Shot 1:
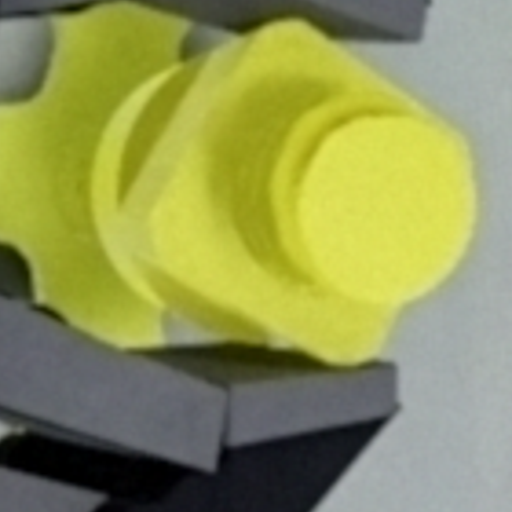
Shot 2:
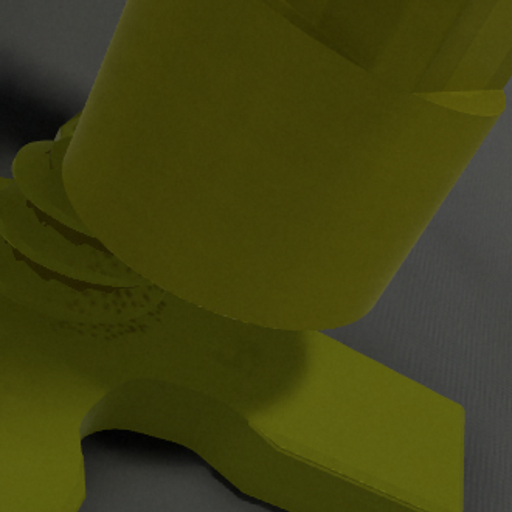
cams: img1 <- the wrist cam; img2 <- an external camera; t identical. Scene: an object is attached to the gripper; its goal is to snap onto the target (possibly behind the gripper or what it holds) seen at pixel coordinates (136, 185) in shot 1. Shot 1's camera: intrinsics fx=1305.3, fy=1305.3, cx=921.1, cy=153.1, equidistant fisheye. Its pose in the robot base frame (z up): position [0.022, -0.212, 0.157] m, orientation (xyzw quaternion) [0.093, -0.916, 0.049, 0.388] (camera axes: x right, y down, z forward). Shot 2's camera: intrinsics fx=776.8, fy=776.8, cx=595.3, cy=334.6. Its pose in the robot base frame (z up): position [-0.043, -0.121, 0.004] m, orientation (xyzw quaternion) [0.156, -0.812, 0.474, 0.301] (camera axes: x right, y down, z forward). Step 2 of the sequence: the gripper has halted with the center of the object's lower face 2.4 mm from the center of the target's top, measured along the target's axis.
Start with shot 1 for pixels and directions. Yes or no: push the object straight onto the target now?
No. Tilt the object's rear end 4° to the right, pivoting on its leading end. Shift the object 1.26 cm to the left and 0.07 cm toward the top of the picture. Then slide it straight on.

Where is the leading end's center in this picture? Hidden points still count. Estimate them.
[213, 190]

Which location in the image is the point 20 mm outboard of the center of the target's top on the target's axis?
[163, 186]

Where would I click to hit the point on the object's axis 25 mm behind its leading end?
[246, 192]

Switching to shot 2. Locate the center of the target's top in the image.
[135, 186]

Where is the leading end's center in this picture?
[238, 225]

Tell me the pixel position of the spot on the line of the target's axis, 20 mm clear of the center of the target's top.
[205, 61]

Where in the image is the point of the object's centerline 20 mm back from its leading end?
[304, 104]

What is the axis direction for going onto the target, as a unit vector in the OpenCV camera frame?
[-0.64, 0.68, 0.37]

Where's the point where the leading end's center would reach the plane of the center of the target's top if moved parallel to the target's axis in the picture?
[230, 237]

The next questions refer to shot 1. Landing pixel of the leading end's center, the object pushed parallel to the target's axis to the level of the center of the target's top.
[209, 190]
